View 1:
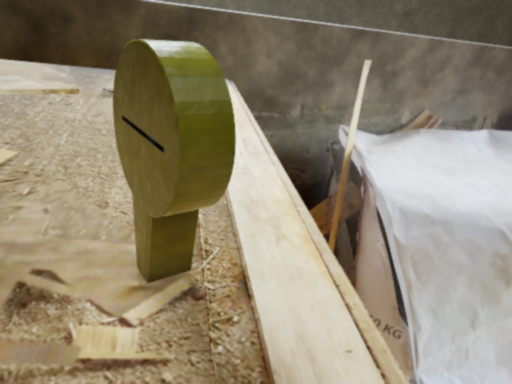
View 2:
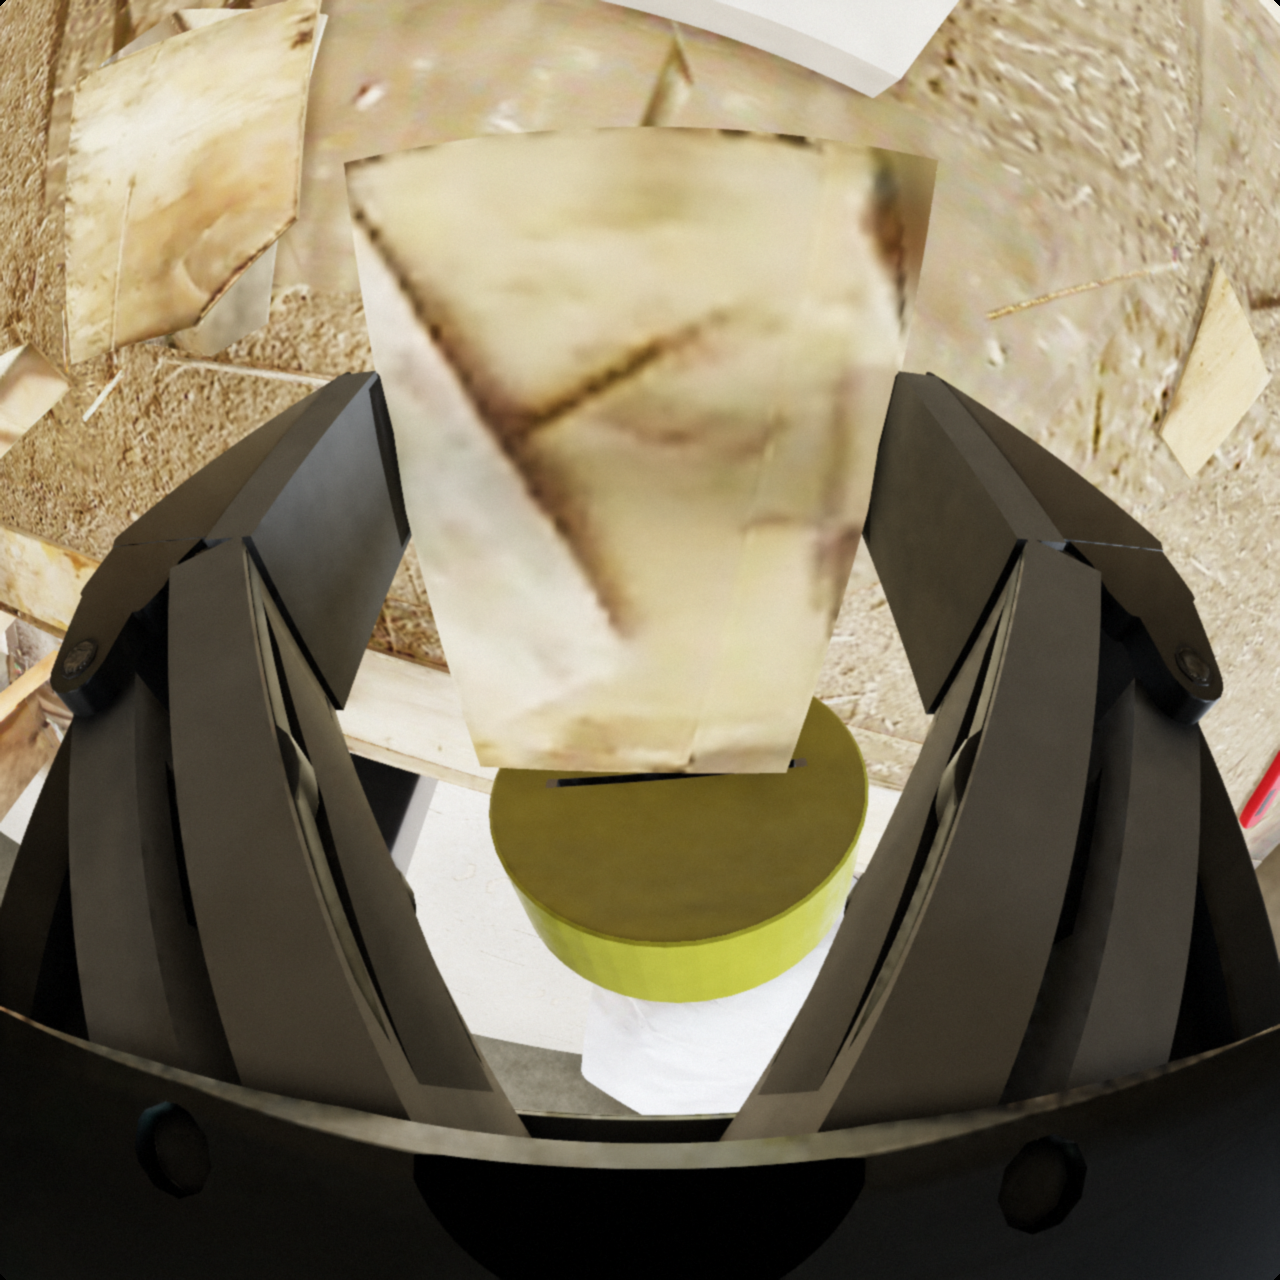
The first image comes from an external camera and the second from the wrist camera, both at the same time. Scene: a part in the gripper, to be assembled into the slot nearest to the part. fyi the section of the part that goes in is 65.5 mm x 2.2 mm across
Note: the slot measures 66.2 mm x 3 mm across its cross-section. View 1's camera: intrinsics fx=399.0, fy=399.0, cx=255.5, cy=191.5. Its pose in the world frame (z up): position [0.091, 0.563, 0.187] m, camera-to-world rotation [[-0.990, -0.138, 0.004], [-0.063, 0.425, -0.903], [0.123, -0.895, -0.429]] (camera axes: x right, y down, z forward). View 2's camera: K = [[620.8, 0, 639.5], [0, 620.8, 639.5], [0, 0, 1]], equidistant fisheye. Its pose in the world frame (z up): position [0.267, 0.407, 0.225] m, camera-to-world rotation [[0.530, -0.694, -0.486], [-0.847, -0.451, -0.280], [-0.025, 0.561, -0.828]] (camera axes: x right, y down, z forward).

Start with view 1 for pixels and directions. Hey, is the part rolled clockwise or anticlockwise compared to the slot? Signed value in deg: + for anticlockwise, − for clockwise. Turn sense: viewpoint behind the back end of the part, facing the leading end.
+0.8
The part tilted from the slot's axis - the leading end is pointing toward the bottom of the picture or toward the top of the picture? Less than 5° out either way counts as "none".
none
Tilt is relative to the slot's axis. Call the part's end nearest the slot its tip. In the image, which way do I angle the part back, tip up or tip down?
Tip up
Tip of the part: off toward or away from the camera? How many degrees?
Toward, 7.9°
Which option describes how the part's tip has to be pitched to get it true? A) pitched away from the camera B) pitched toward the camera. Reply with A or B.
A
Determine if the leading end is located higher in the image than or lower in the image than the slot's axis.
Higher
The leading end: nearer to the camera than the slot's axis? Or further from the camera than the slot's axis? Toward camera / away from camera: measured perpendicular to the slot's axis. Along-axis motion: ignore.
Nearer
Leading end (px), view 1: [74, 78]
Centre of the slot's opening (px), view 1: [140, 132]
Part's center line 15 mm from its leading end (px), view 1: [40, 78]
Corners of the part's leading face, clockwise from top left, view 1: [68, 66], [80, 89], [81, 94], [68, 70]
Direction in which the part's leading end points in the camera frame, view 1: [0.88, -0.10, 0.46]
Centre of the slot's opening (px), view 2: [675, 774]
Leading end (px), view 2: [633, 769]
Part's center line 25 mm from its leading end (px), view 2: [635, 667]
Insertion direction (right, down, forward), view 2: [0.12, 0.82, 0.55]
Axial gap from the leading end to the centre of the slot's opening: 36.9 mm
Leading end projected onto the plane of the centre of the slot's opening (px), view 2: [654, 874]
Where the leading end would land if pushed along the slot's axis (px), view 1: [144, 78]
